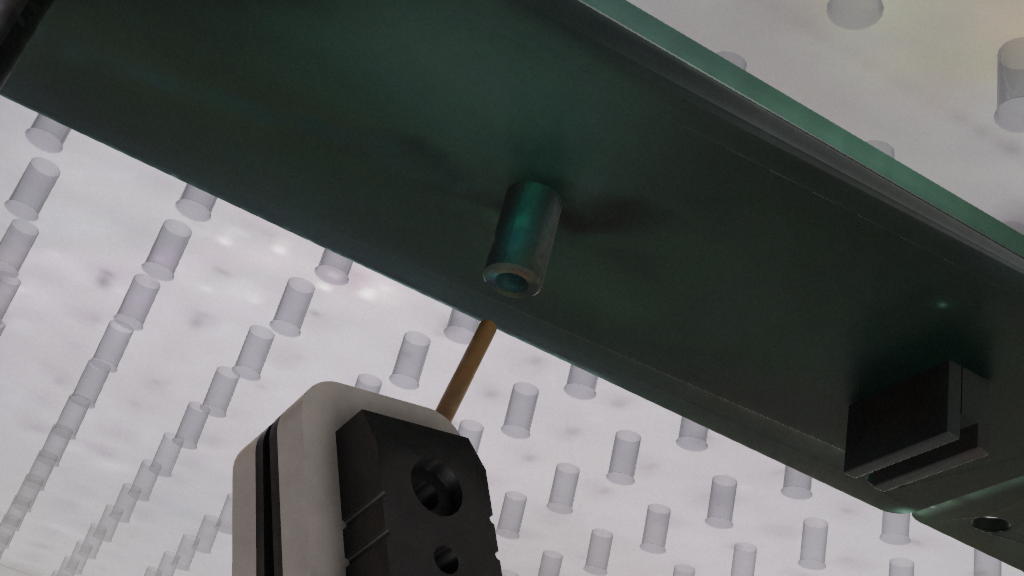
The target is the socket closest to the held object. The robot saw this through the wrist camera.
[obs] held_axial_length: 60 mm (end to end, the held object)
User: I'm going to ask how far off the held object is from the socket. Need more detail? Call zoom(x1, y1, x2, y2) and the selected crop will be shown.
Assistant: zoom(370, 240, 630, 500)
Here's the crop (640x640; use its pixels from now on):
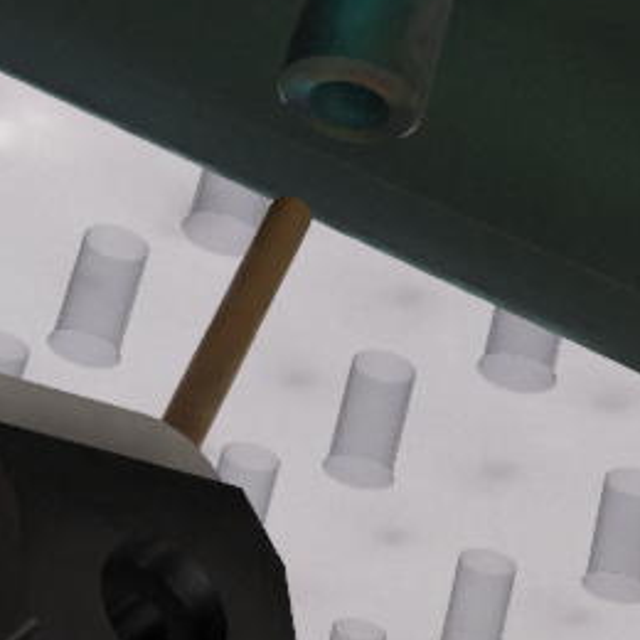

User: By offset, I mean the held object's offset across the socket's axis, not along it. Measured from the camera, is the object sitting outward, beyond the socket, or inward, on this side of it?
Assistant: Outward

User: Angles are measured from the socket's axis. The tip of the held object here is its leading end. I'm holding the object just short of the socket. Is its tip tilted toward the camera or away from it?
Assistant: Away from the camera.

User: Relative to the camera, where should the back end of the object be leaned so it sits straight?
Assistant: Away from the camera

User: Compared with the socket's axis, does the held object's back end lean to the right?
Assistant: No

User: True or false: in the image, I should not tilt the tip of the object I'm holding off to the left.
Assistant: False
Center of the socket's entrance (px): (348,105)
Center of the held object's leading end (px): (292,211)
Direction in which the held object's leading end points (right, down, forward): [0.27, -0.54, 0.79]
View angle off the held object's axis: 39 degrees
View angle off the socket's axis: 58 degrees
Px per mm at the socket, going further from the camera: 9.9
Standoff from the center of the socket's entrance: 1.6 mm
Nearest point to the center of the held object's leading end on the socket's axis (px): (342,129)
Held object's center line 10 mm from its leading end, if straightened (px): (250,365)
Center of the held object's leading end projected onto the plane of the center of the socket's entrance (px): (298,187)
